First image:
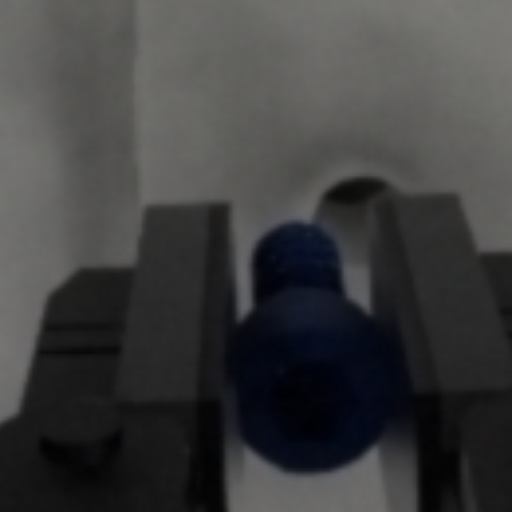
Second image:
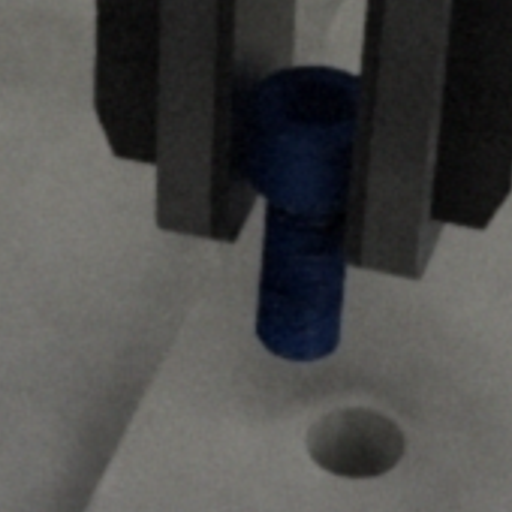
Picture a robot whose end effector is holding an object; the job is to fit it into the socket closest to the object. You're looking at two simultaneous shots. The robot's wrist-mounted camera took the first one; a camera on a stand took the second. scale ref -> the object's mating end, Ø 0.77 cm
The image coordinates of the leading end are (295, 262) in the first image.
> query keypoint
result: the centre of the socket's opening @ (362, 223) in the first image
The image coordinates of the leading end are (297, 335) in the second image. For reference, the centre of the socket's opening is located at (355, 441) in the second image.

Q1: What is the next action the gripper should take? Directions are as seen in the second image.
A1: Tilt the object's tail end 4.7 deg towards the camera, pivoting on its leading end. Move the object 6.2 mm right and 3.0 mm towards the camera. Then push it straight in.
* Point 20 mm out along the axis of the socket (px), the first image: (383, 333)
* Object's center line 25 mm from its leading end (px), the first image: (311, 394)
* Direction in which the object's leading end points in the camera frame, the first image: [-0.01, -0.30, 0.96]
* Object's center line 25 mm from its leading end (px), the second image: (316, 117)
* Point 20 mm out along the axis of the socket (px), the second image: (369, 283)
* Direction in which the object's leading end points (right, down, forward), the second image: [-0.09, 0.78, 0.63]
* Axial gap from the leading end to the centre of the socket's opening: 10.0 mm
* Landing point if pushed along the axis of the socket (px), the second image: (291, 413)
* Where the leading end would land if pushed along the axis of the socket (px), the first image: (288, 211)
